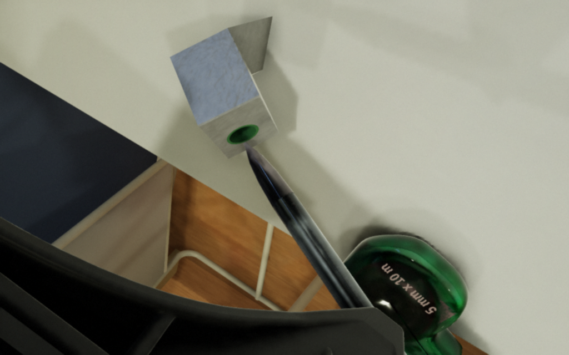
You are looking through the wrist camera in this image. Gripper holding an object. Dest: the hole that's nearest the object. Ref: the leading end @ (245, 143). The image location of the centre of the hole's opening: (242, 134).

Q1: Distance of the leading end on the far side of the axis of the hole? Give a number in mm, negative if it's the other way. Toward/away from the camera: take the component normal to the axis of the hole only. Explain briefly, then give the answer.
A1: Leading end at (245, 143), hole at (242, 134)
Gap along the axis ≈ 5.4 mm
Pushed straight in, it lands at (239, 131)
Its miss has a component of 4.6 px nearer to the camera
Scale that way ≈ 1.23 px/mm
Offset = 4.6 / 1.23 = 3.7 mm
Answer: -3.7
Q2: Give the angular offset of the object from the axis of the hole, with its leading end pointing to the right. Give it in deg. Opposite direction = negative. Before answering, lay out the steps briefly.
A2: Leading end at (245, 143)
50 mm back along its center line: (322, 256)
If it were straight, that would be at (301, 269)
The difference has a component of 24.9 px to the right
At about 3.05 px/mm, that's 24.9 / 3.05 = 8.2 mm
Its tail end leans asin(8.2 / 50) = 9° that way, so its leading end points to the left
Answer: -9
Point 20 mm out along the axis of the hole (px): (263, 180)
